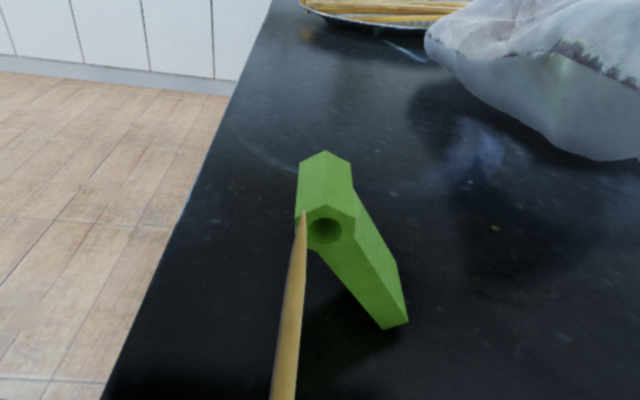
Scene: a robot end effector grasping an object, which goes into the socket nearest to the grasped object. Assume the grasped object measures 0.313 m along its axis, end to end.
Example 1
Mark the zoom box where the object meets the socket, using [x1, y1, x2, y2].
[220, 150, 350, 280]
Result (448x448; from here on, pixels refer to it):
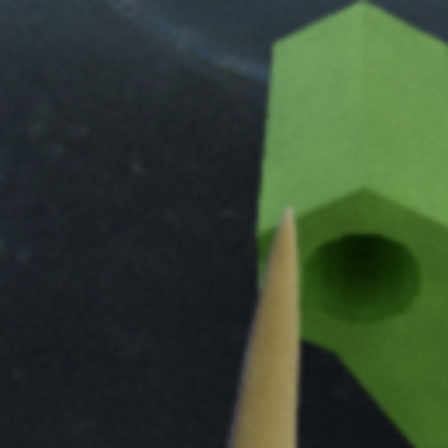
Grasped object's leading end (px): (288, 210)
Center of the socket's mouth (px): (362, 279)
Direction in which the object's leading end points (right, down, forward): [0.03, -0.65, 0.76]
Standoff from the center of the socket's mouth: 1.4 mm
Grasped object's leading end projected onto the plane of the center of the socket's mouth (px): (289, 198)
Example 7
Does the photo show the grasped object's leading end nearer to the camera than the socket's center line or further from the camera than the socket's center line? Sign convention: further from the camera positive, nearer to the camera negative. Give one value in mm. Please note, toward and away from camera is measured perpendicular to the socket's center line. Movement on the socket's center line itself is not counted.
-8.0
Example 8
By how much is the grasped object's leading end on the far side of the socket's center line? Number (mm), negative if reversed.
-8.0
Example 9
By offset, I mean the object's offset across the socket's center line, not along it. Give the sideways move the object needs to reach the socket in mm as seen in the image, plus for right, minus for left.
+5.8 mm
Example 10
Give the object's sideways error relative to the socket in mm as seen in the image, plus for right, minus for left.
-5.8 mm
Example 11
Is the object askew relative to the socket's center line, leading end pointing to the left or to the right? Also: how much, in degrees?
Right, 1.5°
